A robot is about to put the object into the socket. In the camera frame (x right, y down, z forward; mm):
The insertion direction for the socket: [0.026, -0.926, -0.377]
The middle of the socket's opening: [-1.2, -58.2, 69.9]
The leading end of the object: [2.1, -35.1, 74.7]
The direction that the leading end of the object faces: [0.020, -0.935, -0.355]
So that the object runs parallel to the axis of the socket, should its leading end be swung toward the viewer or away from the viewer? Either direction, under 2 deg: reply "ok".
ok
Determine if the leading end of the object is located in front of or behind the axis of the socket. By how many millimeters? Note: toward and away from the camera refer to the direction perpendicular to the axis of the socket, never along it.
4.3 mm in front
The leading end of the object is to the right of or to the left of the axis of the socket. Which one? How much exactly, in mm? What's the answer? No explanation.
3.8 mm right
